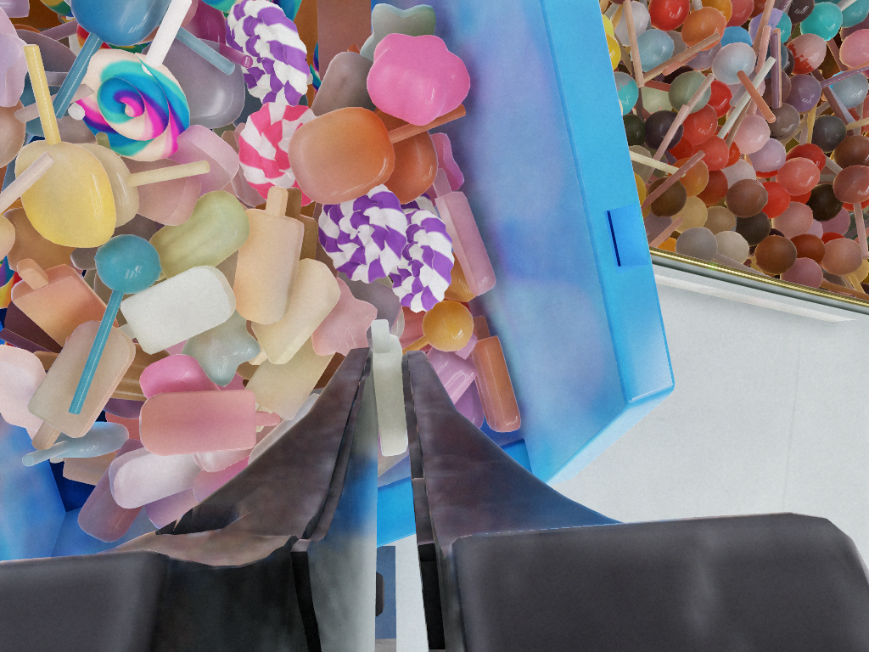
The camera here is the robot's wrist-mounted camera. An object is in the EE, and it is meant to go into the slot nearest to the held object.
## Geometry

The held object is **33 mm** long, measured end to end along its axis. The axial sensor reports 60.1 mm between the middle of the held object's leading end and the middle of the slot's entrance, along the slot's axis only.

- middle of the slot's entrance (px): (372, 593)
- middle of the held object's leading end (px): (395, 443)
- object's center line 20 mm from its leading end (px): (388, 372)
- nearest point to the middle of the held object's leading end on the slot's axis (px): (371, 429)
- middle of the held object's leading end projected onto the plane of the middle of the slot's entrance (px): (392, 609)
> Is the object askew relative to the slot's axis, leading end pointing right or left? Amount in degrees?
5° right
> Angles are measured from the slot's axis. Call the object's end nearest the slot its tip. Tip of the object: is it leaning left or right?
Right.
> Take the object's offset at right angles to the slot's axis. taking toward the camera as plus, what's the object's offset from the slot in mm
+5.2 mm
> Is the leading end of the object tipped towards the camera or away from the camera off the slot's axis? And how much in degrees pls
1° towards
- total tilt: 5°
